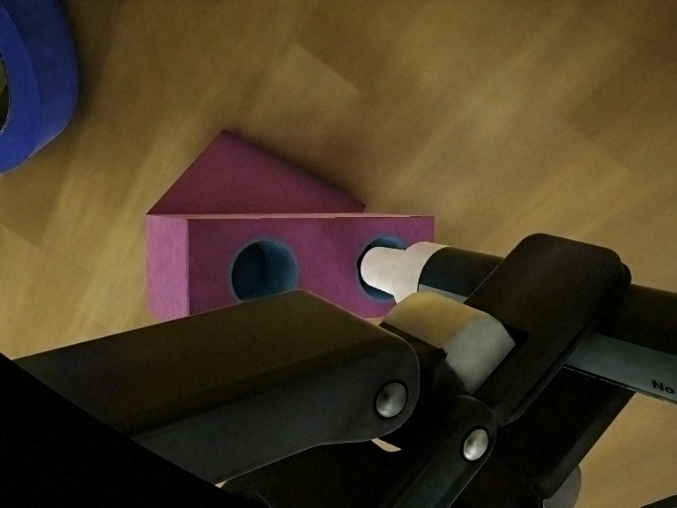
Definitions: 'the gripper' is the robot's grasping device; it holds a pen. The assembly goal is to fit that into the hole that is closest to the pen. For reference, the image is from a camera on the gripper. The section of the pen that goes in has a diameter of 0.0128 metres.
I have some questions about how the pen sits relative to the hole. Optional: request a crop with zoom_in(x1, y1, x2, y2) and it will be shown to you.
zoom_in(260, 120, 580, 440)
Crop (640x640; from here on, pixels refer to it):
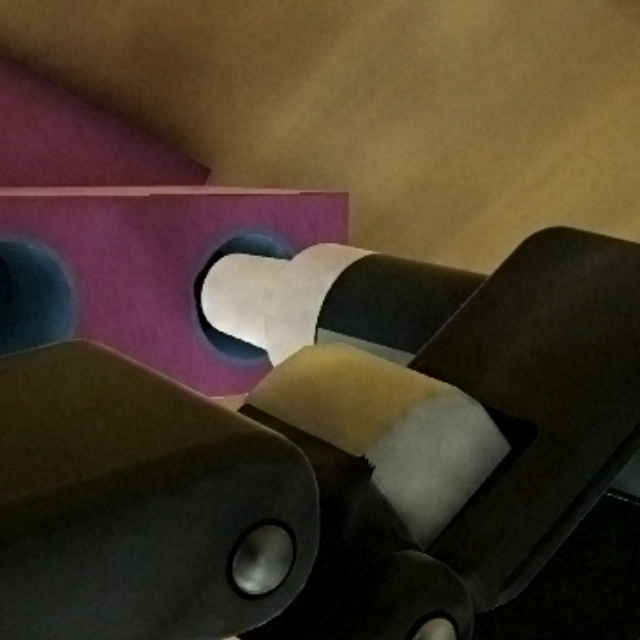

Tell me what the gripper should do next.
Swing the pen's back end 4° up in the image and 9° closer to the camera, pivoting on its leading end. Shift the pen 12 mm farther from the camera. Then guide it straight in.

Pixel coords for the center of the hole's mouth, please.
[250, 297]

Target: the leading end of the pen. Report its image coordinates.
[203, 284]

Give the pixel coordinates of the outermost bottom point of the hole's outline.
[239, 359]

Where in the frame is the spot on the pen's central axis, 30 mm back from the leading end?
[364, 328]

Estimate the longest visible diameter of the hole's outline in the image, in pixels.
126 px

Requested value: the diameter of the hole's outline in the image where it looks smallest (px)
104 px

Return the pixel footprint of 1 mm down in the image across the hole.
7.0

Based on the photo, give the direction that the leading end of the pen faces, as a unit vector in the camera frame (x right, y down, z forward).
[-0.60, -0.16, 0.79]

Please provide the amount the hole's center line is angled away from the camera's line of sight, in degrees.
34°

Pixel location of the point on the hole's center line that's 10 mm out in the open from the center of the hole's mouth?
[290, 304]

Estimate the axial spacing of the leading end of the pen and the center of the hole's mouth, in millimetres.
7 mm

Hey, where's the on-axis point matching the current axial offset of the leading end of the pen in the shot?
[276, 301]

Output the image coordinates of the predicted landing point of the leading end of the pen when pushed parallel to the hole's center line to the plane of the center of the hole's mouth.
[179, 280]

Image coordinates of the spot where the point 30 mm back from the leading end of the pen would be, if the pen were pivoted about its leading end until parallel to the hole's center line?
[338, 307]
